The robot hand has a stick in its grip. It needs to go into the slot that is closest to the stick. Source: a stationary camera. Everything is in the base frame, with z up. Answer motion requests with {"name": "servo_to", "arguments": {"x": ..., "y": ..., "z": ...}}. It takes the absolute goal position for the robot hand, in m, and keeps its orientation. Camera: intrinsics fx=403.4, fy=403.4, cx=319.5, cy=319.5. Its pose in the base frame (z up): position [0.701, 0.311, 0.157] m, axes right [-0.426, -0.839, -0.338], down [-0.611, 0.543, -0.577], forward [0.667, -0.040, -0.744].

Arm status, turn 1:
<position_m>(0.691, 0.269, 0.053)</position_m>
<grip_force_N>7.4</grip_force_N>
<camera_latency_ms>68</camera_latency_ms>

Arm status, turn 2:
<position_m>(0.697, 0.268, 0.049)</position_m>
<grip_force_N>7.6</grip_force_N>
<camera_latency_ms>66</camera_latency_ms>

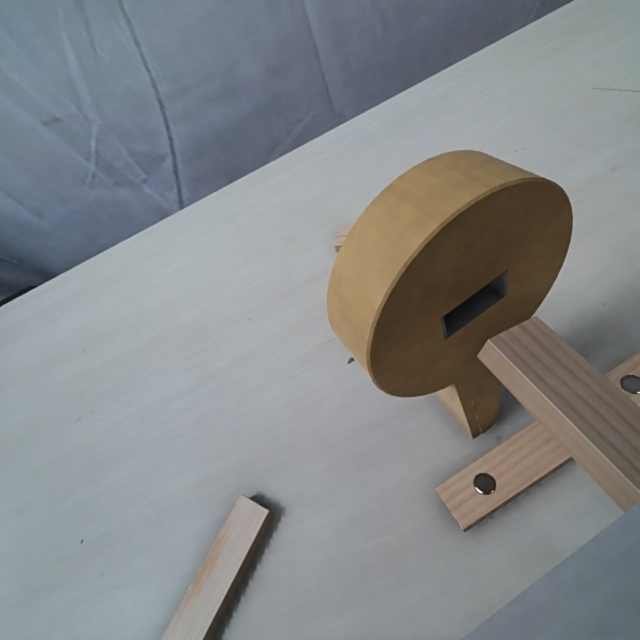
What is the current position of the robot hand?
(0.697, 0.268, 0.049)
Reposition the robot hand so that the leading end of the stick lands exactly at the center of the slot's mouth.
{"name": "servo_to", "arguments": {"x": 0.708, "y": 0.268, "z": 0.051}}
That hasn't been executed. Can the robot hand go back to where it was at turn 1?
{"name": "servo_to", "arguments": {"x": 0.691, "y": 0.269, "z": 0.053}}
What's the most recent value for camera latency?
66 ms
